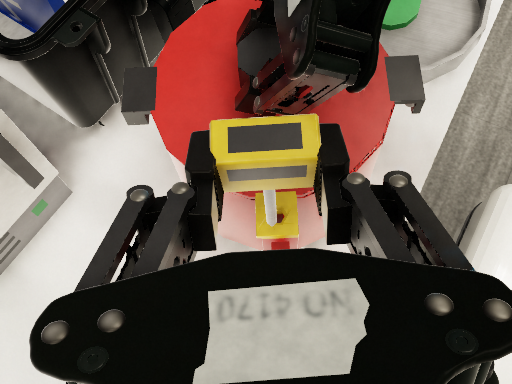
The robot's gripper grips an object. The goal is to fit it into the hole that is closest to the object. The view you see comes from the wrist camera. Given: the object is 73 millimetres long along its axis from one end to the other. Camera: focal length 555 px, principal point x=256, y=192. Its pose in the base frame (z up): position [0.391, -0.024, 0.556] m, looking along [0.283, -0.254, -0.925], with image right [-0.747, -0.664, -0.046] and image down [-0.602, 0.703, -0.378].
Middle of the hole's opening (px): x=276, y=215
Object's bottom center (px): x=272, y=224
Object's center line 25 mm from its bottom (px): x=270, y=201
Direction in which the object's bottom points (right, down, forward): [0.05, 0.37, 0.93]
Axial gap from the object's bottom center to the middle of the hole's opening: 16.7 mm
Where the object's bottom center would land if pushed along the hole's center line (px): x=272, y=237

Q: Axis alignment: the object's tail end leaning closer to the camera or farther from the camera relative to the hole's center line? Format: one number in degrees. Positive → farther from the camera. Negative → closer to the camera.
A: -0.1

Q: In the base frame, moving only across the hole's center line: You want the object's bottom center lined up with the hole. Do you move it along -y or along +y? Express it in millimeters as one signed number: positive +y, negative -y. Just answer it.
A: -8.5

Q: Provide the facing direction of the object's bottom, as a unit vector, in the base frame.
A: [0.00, -0.01, -1.00]

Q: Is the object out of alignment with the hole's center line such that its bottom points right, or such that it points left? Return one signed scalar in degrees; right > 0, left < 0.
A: 0.5

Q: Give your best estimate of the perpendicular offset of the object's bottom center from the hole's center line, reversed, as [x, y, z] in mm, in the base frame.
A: [5.3, -8.5, 0.0]

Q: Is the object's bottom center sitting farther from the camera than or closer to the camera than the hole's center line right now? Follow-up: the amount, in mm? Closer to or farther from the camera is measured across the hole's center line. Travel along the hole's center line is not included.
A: 9.8 mm closer

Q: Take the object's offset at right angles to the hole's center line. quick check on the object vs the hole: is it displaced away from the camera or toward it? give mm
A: toward the camera, 9.8 mm

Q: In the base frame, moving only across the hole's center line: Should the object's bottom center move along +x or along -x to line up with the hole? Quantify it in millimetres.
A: 5.3 mm +x
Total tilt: 0.5°
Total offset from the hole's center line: 10.0 mm
